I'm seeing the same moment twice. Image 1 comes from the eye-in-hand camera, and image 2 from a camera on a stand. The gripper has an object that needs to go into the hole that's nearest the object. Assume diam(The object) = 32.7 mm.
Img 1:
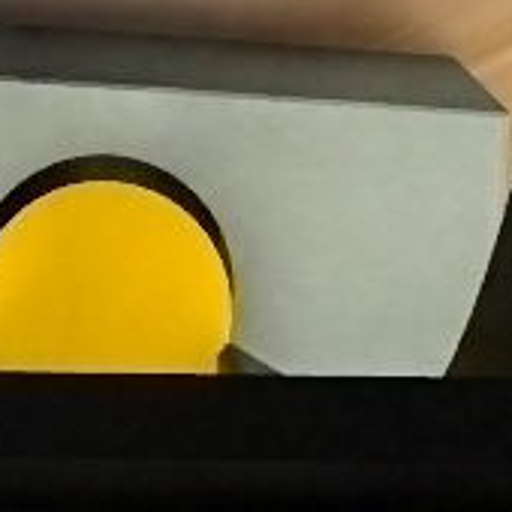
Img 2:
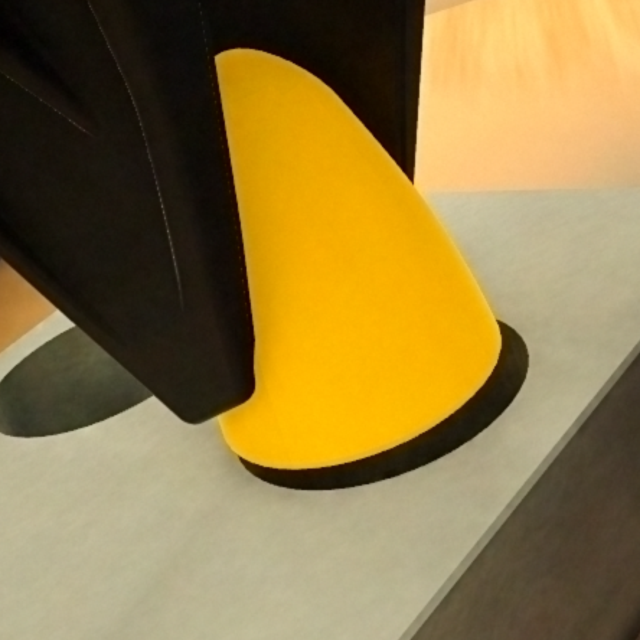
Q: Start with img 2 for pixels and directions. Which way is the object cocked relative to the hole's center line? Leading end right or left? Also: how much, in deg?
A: Right, 1°
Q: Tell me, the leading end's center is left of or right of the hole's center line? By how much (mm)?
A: Left, 1 mm
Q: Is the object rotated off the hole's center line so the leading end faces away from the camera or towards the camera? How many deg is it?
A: Towards, 1°
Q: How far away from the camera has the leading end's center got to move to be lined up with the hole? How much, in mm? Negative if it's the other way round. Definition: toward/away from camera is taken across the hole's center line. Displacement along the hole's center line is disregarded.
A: -1
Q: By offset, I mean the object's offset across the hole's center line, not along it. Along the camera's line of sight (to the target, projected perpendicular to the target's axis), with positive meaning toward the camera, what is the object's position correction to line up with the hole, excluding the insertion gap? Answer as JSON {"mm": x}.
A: {"mm": 1}
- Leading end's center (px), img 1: [102, 306]
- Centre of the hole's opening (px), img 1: [101, 288]
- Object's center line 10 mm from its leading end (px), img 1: [100, 348]
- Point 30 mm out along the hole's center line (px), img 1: [94, 419]
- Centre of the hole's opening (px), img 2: [378, 393]
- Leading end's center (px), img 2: [361, 383]
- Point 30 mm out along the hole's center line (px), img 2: [285, 147]
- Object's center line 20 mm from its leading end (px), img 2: [297, 224]
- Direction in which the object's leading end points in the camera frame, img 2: [0.34, 0.81, 0.48]
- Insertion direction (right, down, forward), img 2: [0.32, 0.80, 0.50]
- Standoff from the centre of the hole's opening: 2 mm
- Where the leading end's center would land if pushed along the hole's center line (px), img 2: [365, 394]
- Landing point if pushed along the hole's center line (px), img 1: [102, 301]
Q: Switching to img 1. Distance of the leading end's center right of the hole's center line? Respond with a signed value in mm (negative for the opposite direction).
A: 0
